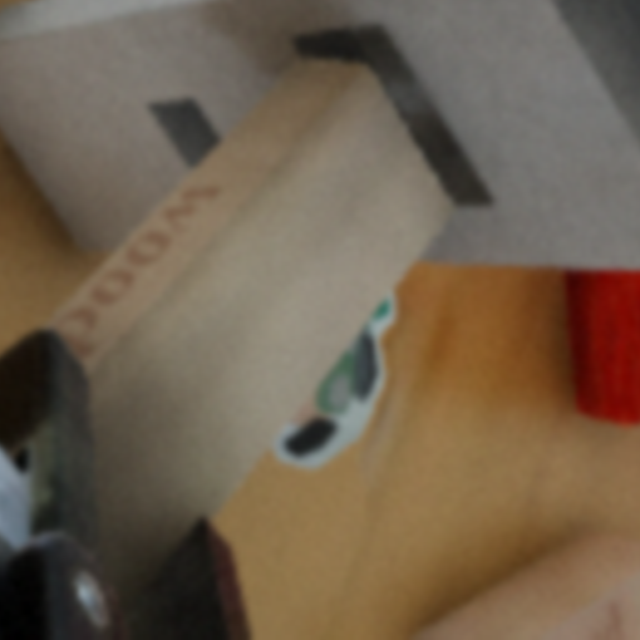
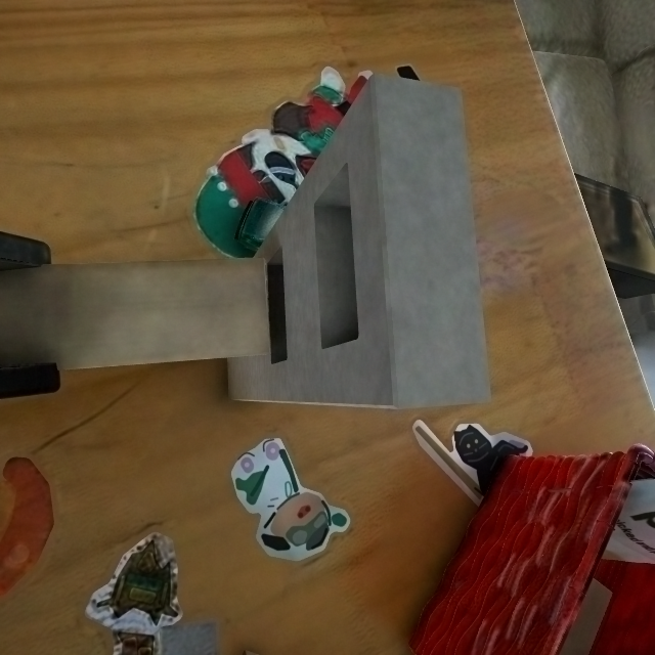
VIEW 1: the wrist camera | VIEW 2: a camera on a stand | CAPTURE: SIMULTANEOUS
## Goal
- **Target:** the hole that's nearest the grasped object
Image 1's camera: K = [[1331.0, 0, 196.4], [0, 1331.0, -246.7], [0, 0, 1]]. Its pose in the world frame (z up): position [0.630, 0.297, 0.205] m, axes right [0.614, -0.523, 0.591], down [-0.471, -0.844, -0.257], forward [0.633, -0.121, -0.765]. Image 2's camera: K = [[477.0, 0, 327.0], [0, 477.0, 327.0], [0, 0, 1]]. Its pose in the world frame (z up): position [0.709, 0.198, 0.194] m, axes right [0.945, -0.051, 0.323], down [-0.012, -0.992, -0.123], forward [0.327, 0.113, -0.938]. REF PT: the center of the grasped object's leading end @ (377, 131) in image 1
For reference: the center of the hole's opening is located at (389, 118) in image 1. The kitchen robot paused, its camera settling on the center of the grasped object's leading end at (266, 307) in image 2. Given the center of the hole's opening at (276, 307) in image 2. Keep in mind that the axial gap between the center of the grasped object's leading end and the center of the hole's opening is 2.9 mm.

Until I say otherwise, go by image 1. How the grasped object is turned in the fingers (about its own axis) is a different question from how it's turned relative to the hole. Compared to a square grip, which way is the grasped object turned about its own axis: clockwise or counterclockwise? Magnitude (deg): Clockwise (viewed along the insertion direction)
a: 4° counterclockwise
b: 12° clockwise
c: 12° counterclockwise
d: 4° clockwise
d
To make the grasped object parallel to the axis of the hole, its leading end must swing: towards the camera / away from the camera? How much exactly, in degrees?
Away, 7°
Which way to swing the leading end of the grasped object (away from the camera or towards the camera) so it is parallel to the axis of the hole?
Away
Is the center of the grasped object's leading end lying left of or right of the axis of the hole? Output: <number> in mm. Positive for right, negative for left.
-0.1
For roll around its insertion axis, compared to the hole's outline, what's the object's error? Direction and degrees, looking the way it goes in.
Clockwise 6°
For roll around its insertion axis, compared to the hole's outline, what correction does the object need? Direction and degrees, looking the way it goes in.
Counterclockwise 6°
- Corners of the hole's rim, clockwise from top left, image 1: (288, 37), (381, 21), (496, 205), (396, 206)
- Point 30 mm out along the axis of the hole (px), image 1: (263, 274)
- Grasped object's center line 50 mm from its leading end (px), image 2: (66, 318)
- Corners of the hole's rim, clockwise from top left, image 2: (282, 244), (287, 359), (271, 364), (267, 263)
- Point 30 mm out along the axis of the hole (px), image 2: (160, 307)
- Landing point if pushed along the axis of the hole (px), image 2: (276, 307)
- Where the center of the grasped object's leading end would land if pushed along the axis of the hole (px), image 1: (388, 117)
